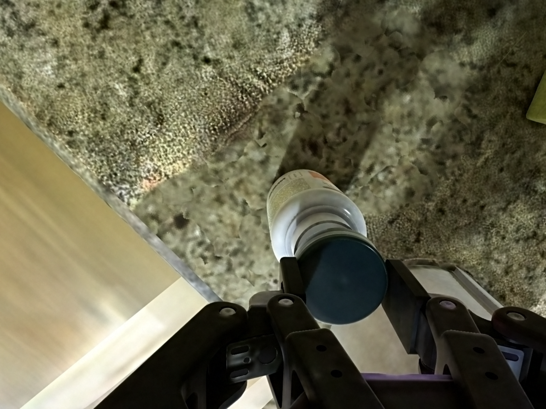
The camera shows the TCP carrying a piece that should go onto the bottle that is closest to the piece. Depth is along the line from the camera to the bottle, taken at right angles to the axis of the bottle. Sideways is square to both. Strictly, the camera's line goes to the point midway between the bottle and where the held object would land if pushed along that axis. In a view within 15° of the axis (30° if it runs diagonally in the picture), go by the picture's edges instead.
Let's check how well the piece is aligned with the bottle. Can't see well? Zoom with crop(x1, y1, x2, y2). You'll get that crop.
crop(270, 180, 410, 320)
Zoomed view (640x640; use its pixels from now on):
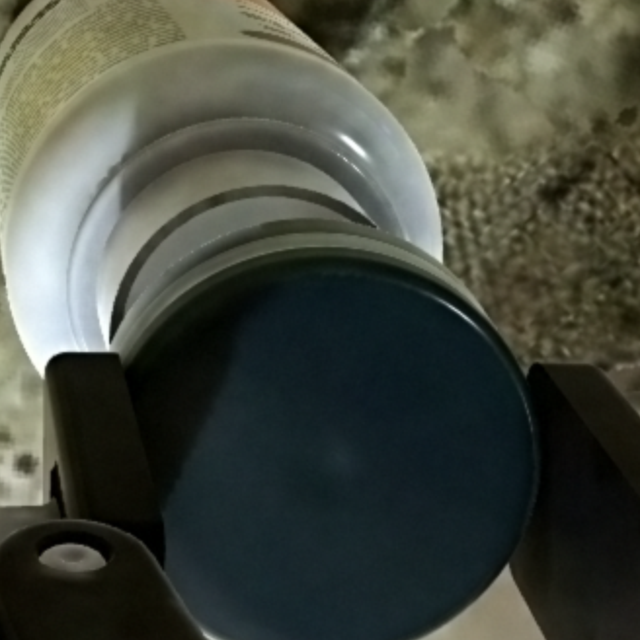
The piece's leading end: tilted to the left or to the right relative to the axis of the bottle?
right
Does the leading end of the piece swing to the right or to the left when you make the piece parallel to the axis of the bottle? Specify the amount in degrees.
left, 3 degrees
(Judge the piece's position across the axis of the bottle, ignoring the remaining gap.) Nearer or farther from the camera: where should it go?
nearer
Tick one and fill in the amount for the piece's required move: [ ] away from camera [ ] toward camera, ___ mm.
Toward camera, 5 mm
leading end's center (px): [301, 413]
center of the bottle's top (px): [264, 334]
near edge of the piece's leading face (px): [209, 238]
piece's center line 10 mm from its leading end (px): [317, 456]
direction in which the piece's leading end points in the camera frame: [0.01, -0.23, 0.97]
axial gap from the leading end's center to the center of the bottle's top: 0.009 m
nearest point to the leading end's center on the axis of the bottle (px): [281, 366]
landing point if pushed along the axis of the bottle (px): [283, 379]
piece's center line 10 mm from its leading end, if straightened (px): [323, 456]
